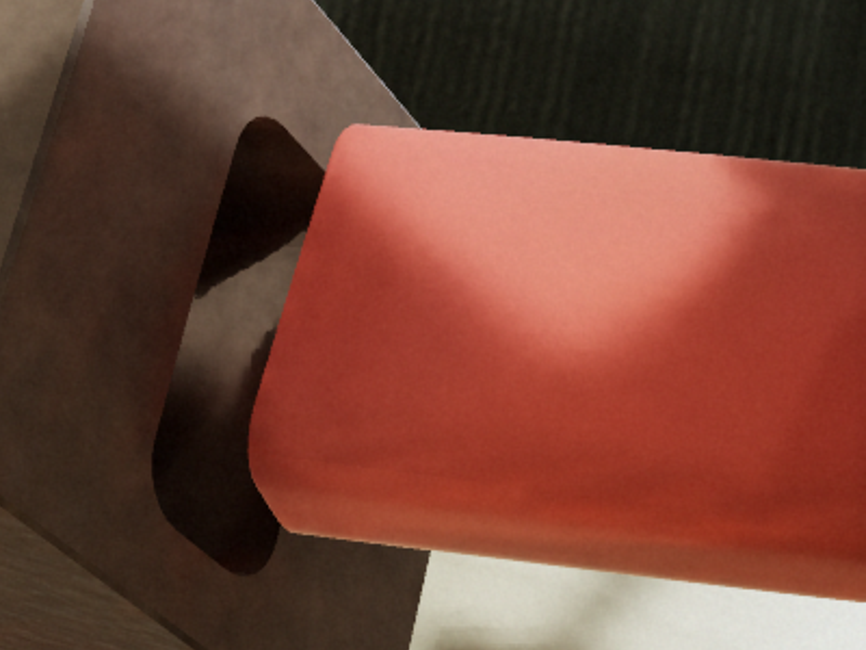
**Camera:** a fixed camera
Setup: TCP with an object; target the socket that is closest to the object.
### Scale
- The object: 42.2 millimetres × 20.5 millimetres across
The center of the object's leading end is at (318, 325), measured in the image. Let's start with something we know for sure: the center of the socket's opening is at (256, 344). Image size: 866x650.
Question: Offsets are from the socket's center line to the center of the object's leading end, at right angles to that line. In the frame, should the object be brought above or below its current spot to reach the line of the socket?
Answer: Below
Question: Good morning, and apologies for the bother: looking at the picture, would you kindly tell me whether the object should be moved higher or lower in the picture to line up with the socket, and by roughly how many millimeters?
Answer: Lower, by 1.9 mm
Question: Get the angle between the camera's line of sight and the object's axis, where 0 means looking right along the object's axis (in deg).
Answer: 70°
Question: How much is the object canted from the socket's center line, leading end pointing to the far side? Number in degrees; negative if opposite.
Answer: -10
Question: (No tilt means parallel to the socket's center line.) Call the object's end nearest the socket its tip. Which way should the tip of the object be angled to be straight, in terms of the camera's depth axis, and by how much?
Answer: Away from the camera, 10°
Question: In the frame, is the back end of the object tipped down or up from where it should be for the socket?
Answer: down
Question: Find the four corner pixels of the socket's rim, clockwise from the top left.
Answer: (250, 90), (359, 209), (262, 598), (137, 499)
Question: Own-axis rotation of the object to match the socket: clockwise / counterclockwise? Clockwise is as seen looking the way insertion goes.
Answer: counterclockwise
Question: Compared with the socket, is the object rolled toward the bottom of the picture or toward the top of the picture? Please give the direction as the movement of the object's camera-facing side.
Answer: up
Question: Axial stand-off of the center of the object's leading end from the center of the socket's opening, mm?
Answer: 10.5 mm
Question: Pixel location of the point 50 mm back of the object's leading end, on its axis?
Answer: (818, 377)
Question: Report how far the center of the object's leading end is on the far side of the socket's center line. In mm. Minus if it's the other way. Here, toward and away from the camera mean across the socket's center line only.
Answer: -4.6
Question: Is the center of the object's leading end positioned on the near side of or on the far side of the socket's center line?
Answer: near side
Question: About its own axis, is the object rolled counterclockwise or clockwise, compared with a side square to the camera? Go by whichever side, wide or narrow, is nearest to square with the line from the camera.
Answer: clockwise
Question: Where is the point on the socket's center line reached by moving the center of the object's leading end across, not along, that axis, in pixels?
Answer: (341, 343)
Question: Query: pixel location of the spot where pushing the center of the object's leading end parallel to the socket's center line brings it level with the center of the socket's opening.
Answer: (233, 326)
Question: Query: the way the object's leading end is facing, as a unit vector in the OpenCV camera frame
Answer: [-0.89, -0.09, 0.45]
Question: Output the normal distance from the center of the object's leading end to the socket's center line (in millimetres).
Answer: 5.0 mm
